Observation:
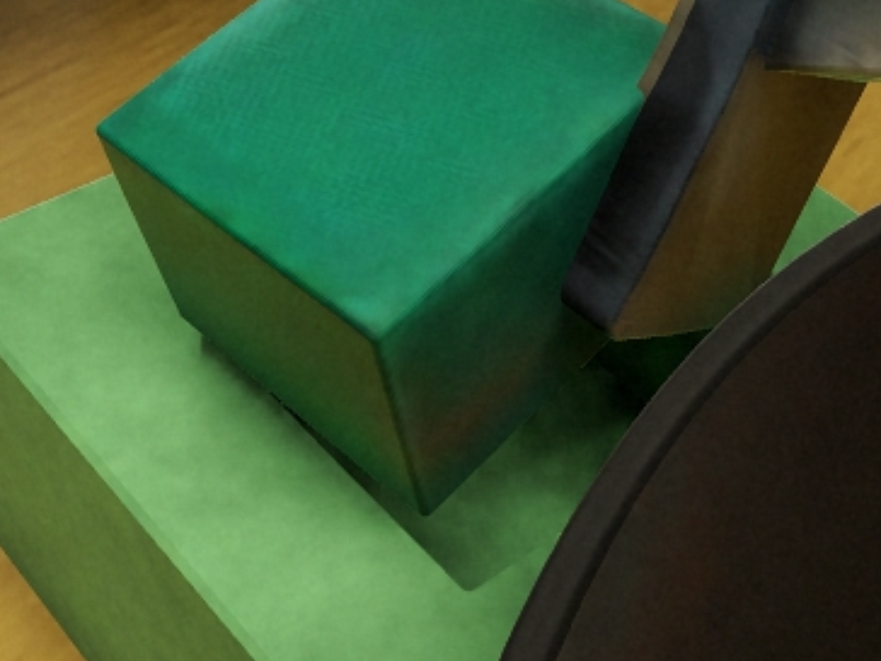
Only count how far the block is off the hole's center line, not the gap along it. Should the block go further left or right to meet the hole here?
right
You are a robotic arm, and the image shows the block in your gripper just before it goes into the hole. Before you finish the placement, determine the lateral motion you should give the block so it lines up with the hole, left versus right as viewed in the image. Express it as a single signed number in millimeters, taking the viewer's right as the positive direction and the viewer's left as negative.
+6.0 mm
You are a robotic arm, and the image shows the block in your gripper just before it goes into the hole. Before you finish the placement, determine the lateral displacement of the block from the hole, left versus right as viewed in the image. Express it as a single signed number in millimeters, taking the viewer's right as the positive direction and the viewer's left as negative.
-6.0 mm
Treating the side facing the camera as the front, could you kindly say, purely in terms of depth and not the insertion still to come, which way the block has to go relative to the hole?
Toward the front
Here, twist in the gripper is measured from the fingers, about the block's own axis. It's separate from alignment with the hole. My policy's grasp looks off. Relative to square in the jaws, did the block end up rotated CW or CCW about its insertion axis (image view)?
CCW
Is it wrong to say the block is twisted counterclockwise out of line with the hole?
No
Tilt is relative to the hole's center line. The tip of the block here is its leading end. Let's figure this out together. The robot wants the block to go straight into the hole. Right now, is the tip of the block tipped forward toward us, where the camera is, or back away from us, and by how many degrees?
Back away from us, 11 degrees.
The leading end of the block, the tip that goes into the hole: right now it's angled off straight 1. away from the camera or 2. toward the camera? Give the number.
1
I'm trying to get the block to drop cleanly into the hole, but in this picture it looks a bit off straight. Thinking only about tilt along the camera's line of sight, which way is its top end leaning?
Toward the camera
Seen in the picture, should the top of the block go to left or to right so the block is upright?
right
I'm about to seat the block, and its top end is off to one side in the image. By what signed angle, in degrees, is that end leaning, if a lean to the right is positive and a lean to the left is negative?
-11°
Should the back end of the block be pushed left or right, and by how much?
Right, 11°
